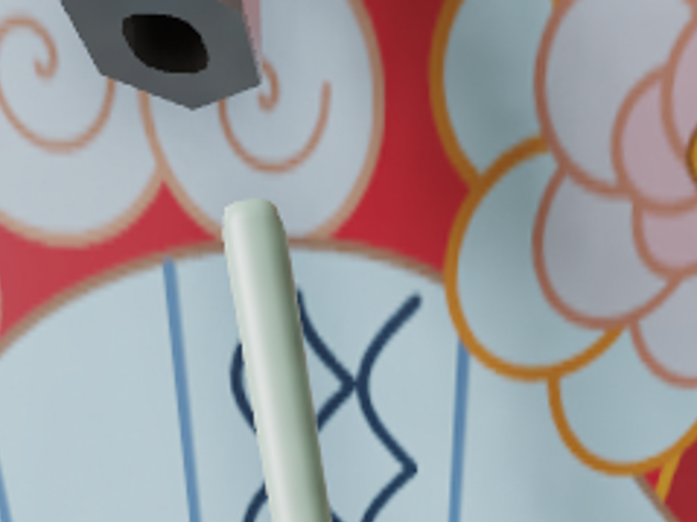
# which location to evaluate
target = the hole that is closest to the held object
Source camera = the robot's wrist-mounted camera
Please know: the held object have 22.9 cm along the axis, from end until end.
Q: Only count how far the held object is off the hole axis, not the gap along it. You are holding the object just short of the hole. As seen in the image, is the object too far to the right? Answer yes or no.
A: Yes
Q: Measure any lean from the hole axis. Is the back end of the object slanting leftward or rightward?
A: It slants rightward.
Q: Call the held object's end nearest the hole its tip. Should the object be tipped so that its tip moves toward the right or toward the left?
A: Its tip should move toward the right.
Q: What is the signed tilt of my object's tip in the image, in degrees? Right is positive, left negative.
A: -9°
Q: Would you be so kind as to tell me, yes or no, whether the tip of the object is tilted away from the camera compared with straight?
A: Yes
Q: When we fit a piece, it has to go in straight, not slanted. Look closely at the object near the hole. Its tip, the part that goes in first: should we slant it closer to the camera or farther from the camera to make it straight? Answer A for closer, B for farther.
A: A
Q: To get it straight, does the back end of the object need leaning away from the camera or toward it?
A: Away from the camera
